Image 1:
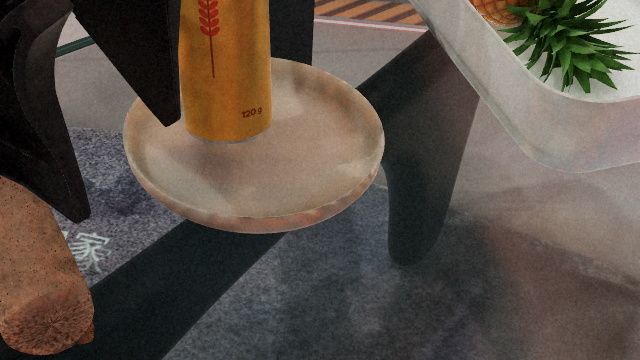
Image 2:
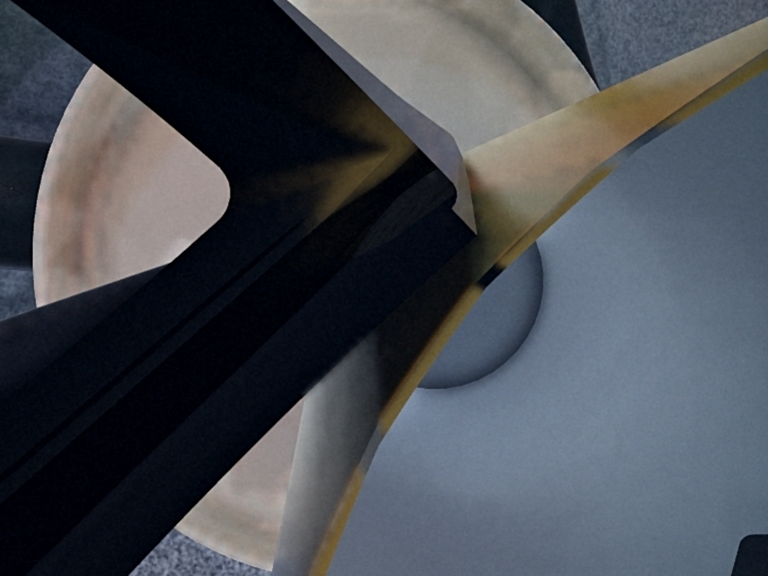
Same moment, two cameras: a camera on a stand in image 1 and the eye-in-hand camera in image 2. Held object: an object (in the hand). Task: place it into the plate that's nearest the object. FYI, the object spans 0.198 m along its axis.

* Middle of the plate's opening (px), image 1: [254, 127]
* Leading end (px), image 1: [229, 122]
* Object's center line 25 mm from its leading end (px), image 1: [226, 92]
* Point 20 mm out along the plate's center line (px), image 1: [254, 107]
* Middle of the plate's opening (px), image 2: [364, 257]
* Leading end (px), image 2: [437, 284]
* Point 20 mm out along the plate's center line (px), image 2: [375, 254]
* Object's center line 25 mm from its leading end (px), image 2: [451, 295]
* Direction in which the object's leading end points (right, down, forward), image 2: [-0.06, -0.12, 0.99]
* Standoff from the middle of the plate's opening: 14.2 mm
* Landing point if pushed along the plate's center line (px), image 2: [426, 284]
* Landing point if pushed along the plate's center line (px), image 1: [229, 136]
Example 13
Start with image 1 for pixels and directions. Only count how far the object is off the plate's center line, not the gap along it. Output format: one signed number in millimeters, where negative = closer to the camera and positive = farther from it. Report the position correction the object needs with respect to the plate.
10.2
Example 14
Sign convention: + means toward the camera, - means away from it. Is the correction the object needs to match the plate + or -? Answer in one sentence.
The correction is -.
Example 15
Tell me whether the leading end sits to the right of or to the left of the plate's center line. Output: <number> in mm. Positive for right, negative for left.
-19.3
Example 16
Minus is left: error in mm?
-19.3 mm
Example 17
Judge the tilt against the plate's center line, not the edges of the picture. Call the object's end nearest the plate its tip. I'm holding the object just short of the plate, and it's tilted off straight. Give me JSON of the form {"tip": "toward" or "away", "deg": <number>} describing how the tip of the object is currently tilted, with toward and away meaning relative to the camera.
{"tip": "toward", "deg": 10}
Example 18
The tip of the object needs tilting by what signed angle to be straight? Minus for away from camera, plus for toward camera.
-10°
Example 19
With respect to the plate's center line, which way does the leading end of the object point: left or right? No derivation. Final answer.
Right
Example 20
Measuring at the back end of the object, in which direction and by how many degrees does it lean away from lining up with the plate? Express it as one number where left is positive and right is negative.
+2°
